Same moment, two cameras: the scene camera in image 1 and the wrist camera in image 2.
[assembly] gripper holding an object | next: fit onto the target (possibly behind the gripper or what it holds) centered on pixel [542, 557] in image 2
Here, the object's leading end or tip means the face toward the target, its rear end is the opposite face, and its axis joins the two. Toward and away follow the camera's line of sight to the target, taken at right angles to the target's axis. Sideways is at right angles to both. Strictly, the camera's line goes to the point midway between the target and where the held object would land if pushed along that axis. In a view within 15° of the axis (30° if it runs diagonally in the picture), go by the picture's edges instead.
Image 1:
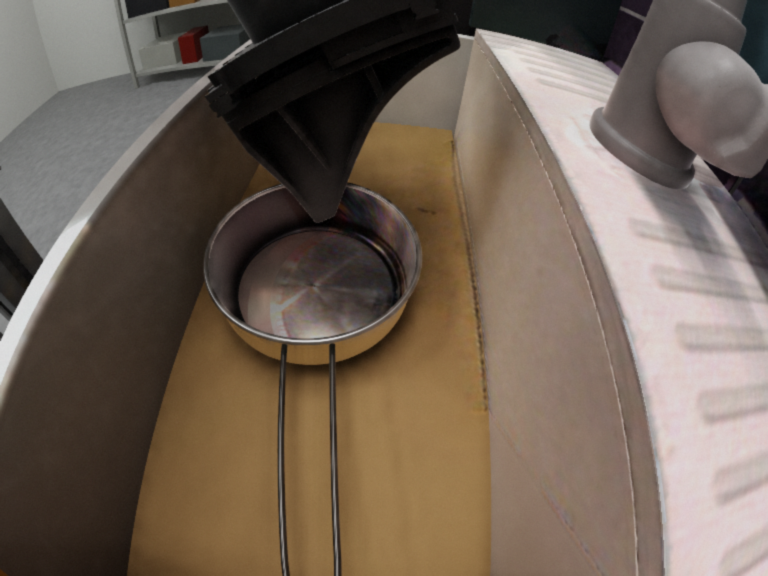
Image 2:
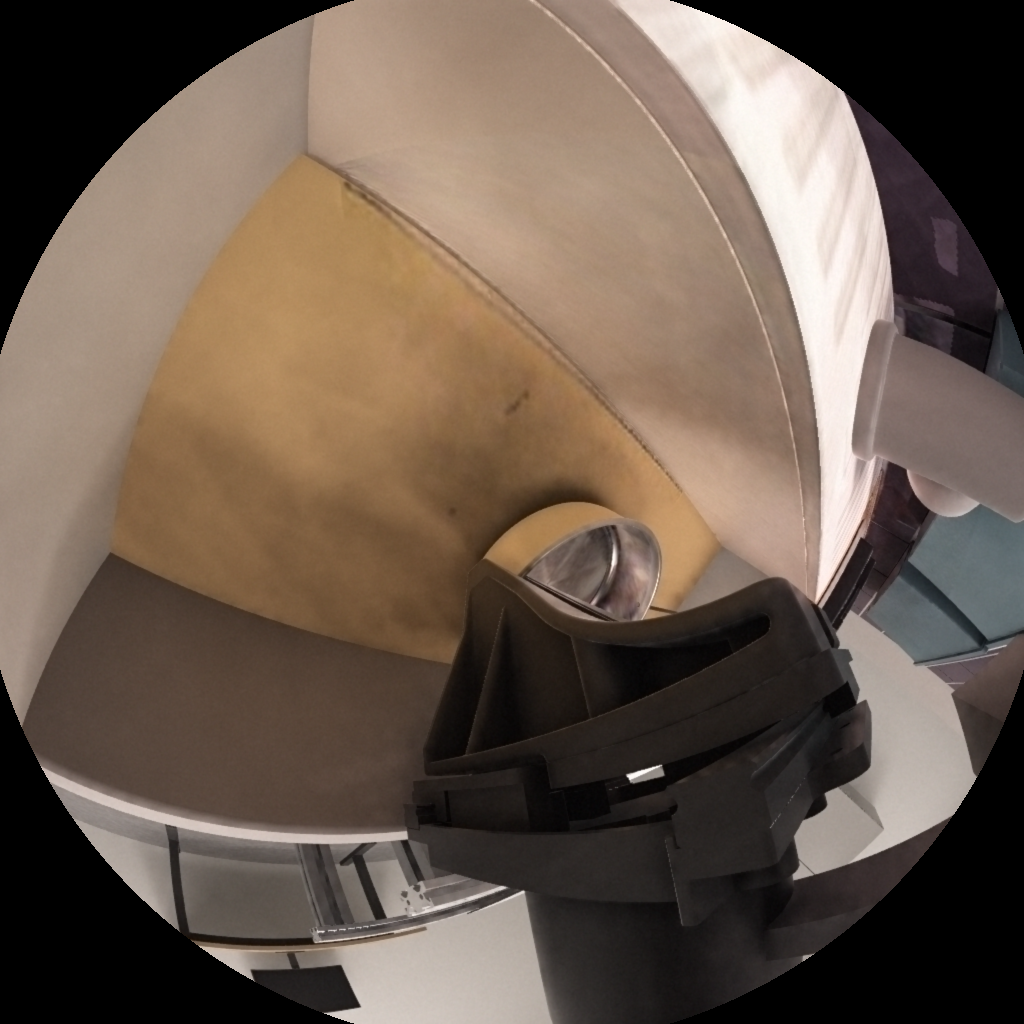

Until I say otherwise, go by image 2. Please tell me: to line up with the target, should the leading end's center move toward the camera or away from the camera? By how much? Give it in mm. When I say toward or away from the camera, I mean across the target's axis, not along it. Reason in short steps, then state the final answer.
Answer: Image 2: leading end at (546, 583), target at (542, 557)
Image 1: leading end at (314, 286), target at (338, 274)
Let g be the gap along the axis, d the offset away from image 2's camera, and s the offset to the right in image 2
s ≈ -7.4 mm
In image 2 it looks 10.8 mm out along the axis: 0.73 g + 0.68 d + 0.02 s = 10.8
In image 1 it looks -5.6 mm out along the axis: 0.63 g - 0.71 d - 0.32 s = -5.6
Solving: g = 2.5 mm, d = 13.4 mm
So: Toward, 13.4 mm

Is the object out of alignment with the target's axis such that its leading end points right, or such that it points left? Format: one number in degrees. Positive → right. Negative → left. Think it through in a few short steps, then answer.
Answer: Leading end at (546, 583)
10 mm back along its center line: (557, 594)
If it were straight, that would be at (557, 594)
The difference has a component of 0.5 px right
At about 2.08 px/mm, that's 0.5 / 2.08 = 0.2 mm
Its rear end leans asin(0.2 / 10) = 1° that way, so its leading end points left
So: -1
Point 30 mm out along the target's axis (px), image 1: (336, 234)
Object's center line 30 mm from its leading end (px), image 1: (311, 246)
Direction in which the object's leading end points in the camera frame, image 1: [-0.10, 0.60, 0.79]
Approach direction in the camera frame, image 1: [-0.07, 0.60, 0.80]
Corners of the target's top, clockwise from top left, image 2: (301, 151), (723, 544), (616, 683), (109, 555)
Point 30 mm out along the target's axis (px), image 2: (578, 593)
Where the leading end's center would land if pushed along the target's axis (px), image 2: (544, 580)
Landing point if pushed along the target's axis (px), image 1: (315, 289)

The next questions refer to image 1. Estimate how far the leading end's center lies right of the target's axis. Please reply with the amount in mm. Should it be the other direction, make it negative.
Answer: -12.7

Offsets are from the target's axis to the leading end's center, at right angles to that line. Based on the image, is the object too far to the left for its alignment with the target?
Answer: Yes
